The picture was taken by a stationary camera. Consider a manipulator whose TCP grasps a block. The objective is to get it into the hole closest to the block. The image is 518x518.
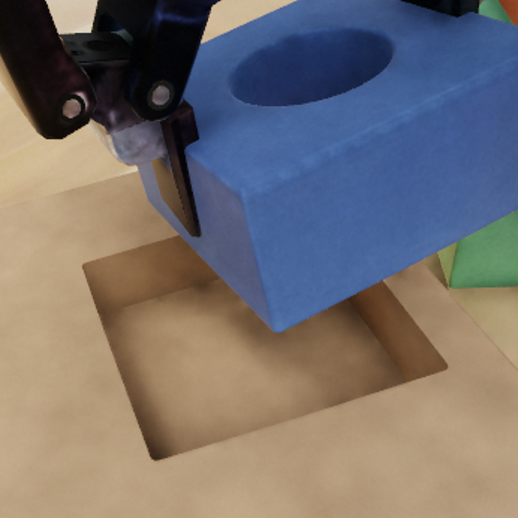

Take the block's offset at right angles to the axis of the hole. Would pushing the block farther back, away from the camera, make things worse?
Yes
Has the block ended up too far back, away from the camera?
Yes
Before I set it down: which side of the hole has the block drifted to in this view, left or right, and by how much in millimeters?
Right, 21.2 millimeters
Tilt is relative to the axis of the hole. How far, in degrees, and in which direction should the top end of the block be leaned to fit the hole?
9° to the right
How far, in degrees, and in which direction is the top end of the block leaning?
9° to the left
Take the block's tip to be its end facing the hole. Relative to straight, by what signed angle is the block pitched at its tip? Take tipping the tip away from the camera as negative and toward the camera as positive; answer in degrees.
+3°
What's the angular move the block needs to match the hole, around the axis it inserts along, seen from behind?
8 degrees clockwise
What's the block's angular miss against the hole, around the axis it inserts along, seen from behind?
8 degrees counterclockwise
